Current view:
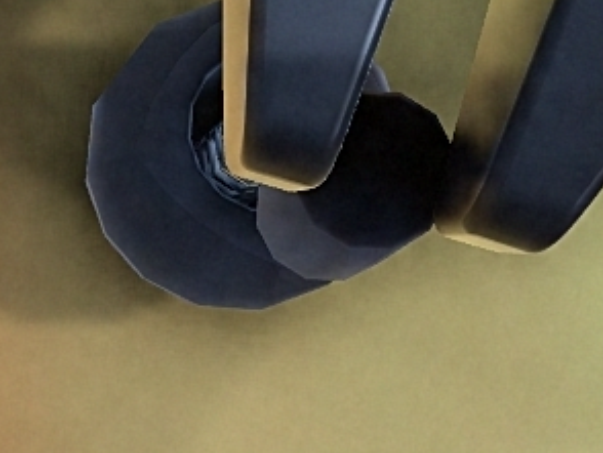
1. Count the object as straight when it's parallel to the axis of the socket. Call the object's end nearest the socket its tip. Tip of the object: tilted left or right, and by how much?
Right by 6°
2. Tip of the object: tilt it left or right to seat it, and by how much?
Left by 6°
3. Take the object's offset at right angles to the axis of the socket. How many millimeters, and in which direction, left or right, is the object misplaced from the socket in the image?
2.1 mm, right
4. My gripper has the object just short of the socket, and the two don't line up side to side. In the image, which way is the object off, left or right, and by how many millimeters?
Right, 2.1 mm
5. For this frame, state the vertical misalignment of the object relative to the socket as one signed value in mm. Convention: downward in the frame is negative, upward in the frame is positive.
-5.1 mm
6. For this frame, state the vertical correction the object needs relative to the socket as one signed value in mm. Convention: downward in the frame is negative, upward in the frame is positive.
+5.1 mm
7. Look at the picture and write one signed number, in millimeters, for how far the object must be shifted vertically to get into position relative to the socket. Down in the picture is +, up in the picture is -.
-5.1 mm
